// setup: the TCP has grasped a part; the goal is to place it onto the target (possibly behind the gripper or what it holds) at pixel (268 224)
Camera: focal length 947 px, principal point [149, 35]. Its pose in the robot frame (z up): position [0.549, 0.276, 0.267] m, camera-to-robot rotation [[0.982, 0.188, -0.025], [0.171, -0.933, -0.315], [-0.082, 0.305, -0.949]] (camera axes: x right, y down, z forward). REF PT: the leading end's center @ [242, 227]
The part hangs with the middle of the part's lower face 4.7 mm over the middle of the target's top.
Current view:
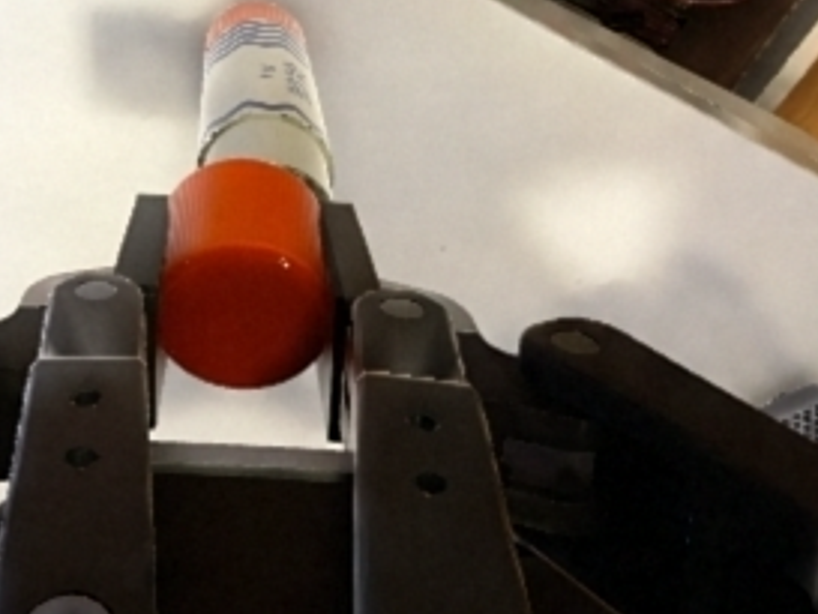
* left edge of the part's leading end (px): [162, 228]
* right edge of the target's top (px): [337, 222]
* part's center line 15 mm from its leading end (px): [241, 282]
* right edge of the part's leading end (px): [323, 226]
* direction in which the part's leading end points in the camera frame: [0.10, -0.39, 0.92]
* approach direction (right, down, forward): [0.08, -0.31, 0.95]
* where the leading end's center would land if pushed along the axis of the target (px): [241, 213]
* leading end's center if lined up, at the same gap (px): [269, 238]

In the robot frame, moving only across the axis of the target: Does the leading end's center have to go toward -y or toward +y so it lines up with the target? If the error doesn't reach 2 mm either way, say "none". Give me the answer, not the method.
none

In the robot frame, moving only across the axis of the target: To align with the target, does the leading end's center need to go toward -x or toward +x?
+x

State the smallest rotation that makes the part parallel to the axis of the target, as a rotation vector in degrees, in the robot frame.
[-5, 0, 0]

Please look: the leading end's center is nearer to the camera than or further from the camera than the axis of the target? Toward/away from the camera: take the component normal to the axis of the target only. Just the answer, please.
nearer

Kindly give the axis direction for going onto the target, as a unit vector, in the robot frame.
[0.00, 0.00, -1.00]

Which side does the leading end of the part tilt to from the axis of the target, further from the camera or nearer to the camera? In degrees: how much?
5° nearer
